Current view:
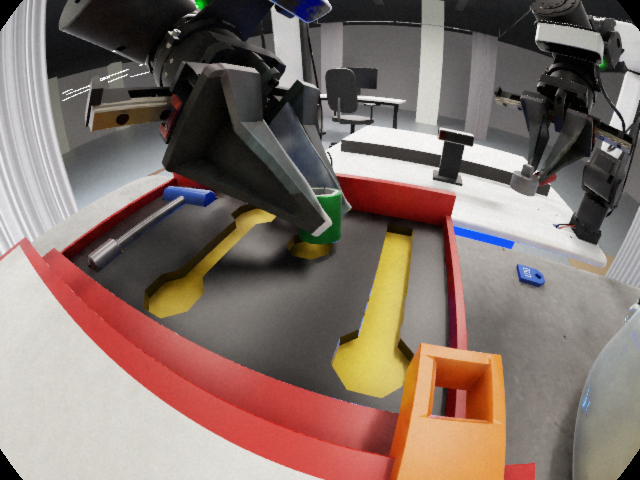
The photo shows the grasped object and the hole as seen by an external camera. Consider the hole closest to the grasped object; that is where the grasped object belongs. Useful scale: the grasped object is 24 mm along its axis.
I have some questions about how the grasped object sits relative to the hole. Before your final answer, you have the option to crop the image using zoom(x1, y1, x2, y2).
zoom(280, 170, 400, 290)
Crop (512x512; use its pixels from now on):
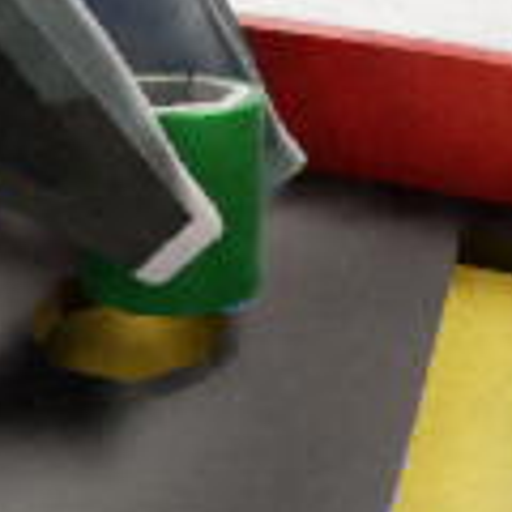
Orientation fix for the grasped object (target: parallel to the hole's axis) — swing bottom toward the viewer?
No
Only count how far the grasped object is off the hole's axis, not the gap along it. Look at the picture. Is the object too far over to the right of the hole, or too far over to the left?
right
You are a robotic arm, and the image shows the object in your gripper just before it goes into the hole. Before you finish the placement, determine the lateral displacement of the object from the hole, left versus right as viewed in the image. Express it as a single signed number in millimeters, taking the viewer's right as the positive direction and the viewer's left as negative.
+5 mm
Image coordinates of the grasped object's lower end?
x=171, y=282
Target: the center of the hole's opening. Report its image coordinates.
x=128, y=318
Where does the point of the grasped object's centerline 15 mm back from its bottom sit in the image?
x=170, y=165
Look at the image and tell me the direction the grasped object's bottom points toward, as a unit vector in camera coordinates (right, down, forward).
[0.00, 0.92, 0.40]
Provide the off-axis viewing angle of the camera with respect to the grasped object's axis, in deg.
68
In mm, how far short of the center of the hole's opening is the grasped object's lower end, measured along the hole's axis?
6 mm
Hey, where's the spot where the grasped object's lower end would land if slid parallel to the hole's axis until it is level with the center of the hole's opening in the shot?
x=171, y=320
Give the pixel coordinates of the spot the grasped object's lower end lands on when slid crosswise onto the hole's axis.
x=127, y=280
